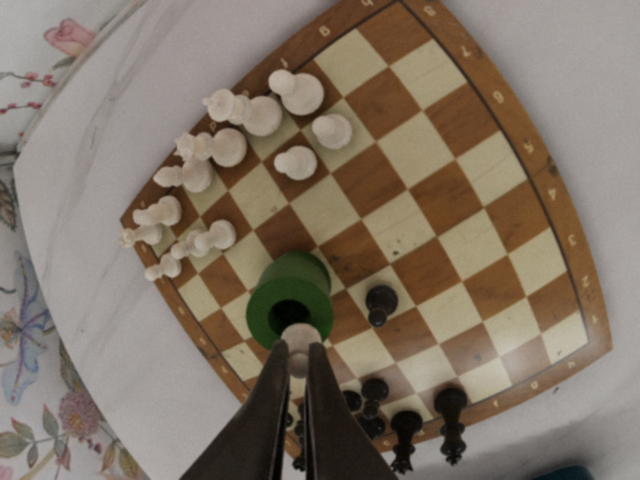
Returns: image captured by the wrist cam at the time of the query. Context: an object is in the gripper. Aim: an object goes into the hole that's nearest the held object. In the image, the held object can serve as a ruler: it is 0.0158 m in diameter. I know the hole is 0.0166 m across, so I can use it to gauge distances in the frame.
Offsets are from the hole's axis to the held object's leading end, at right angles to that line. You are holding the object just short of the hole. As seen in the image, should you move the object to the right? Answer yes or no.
No
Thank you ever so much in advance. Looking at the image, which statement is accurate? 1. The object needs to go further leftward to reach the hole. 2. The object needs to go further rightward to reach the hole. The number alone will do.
1
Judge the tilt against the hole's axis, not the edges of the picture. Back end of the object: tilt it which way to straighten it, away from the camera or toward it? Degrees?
Away from the camera, 4°
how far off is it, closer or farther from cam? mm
farther, 8.5 mm
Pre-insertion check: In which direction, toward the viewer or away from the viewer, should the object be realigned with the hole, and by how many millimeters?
Toward the viewer, 8.5 mm
